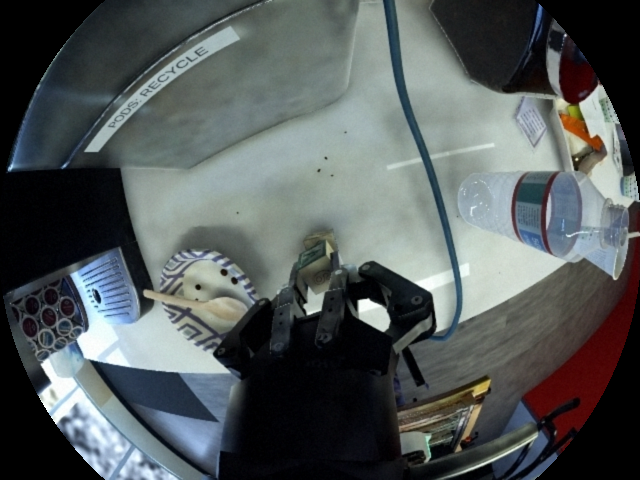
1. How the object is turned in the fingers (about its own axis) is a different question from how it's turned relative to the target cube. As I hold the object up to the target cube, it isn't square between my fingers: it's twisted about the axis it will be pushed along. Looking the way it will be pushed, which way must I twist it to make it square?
Clockwise

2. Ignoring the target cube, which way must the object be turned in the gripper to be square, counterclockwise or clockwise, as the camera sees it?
It must be turned clockwise in the gripper.

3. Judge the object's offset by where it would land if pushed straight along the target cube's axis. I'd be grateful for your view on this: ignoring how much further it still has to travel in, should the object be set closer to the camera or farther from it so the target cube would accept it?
closer

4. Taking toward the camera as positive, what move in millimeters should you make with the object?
5.8 mm

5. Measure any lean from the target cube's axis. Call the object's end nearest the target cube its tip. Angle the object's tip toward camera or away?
away

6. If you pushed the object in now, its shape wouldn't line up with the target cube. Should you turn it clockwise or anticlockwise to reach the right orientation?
Turn it clockwise.

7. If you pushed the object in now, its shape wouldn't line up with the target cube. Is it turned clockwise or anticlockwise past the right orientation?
It's turned anticlockwise past it.

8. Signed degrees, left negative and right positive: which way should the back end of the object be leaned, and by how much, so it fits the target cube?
-3°

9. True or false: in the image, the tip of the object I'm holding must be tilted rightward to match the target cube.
True

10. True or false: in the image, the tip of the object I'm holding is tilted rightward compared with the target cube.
False
